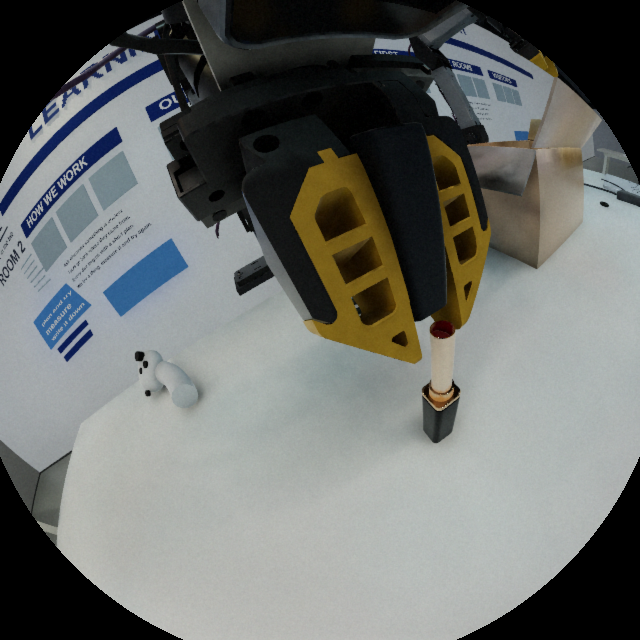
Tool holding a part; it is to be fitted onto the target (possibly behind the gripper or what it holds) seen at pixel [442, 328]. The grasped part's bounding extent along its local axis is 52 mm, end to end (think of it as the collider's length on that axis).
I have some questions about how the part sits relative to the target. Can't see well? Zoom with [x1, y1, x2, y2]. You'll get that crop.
[340, 220, 530, 410]
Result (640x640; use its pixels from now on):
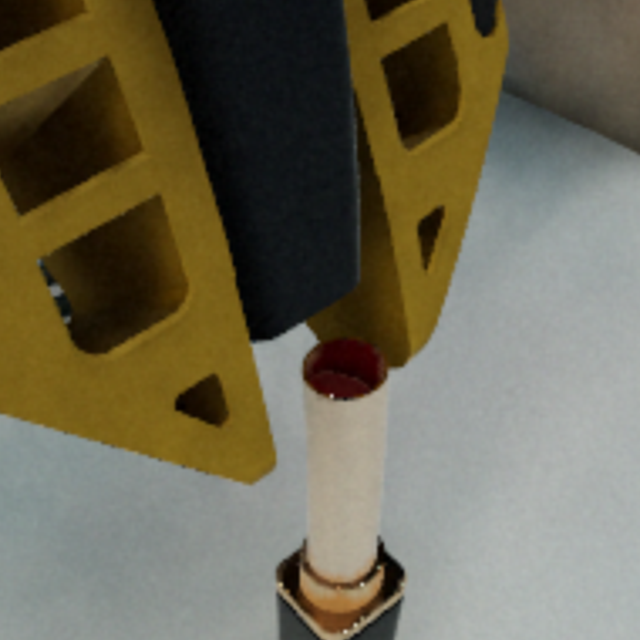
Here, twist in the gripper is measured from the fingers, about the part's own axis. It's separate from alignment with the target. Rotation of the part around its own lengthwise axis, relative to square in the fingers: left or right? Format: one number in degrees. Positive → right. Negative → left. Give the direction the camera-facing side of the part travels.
-3
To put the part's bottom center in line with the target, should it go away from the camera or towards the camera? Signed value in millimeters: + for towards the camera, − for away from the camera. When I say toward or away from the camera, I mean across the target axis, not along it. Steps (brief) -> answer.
Bottom at [267, 275], target at [345, 366]
Gap along the axis ≈ 9.7 mm
Pushed straight on, it lands at [275, 350]
Its miss has a component of 21.9 px away from the camera
Scale that way ≈ 6.8 px/mm
Offset = 21.9 / 6.8 = 3.2 mm
So: 3.2
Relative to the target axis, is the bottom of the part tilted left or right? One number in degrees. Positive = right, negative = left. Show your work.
Bottom at [267, 275]
20 mm back along its center line: [242, 87]
If it were straight, that would be at [235, 85]
The difference has a component of 6.1 px right
At about 11.83 px/mm, that's 6.1 / 11.83 = 0.5 mm
Its tail end leans asin(0.5 / 20) = 1° that way, so its bottom points left
So: -1
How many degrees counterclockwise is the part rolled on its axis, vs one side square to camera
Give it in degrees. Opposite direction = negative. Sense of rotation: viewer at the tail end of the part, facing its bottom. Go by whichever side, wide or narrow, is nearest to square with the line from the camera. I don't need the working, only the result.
36
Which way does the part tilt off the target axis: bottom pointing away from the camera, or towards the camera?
away
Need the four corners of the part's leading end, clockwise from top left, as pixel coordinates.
[163, 274], [275, 212], [373, 276], [254, 352]
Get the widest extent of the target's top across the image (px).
88
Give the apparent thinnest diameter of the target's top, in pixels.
64
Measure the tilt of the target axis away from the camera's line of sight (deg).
46
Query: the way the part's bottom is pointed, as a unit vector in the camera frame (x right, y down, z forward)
[0.33, 0.73, 0.60]
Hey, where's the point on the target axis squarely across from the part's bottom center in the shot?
[342, 290]
